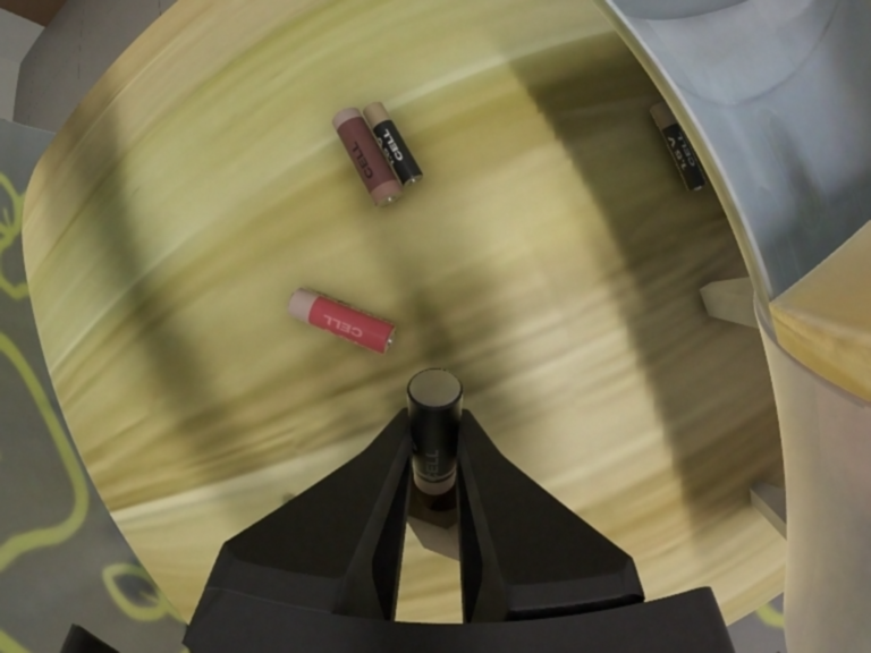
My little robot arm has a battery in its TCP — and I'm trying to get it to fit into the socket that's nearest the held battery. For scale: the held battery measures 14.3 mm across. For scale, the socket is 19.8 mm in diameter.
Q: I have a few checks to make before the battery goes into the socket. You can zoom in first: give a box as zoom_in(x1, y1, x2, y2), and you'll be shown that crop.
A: zoom_in(320, 350, 500, 530)
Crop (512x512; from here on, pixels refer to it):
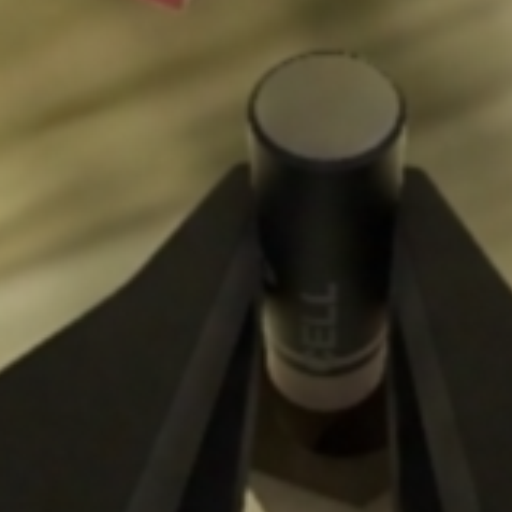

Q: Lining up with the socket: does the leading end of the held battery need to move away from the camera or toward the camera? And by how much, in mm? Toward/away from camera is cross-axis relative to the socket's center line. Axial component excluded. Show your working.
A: Leading end at x=326, y=365, socket at x=350, y=387
Gap along the axis ≈ 0.8 mm
Pushed straight in, it lands at x=327, y=368
Its miss has a component of 25.6 px away from the camera
Scale that way ≈ 6.62 px/mm
Offset = 25.6 / 6.62 = 3.9 mm
Final answer: 3.9 mm toward

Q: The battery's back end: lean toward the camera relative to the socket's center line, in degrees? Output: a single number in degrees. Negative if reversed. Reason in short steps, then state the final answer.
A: Leading end at x=326, y=365
50 mm back along its center line: x=327, y=106
If it were straight, that would be at x=219, y=86
The difference has a component of 46.0 px toward the camera
At about 7.39 px/mm, that's 46.0 / 7.39 = 6.2 mm
Its back end leans asin(6.2 / 50) = 7° that way, so its leading end points away from the camera
Final answer: 7

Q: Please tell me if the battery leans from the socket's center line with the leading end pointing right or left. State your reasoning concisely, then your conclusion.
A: Leading end at x=326, y=365
50 mm back along its center line: x=327, y=106
If it were straight, that would be at x=219, y=86
The difference has a component of 92.8 px right
At about 10.93 px/mm, that's 92.8 / 10.93 = 8.5 mm
Its back end leans asin(8.5 / 50) = 10° that way, so its leading end points left
Final answer: Left

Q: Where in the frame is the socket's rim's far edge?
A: x=327, y=327

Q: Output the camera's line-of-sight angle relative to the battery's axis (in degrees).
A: 28

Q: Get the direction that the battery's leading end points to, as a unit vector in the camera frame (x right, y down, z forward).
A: [0.00, 0.77, 0.64]

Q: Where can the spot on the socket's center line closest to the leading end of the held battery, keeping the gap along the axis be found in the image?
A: x=349, y=384

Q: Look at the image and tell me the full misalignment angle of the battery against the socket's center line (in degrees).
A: 12
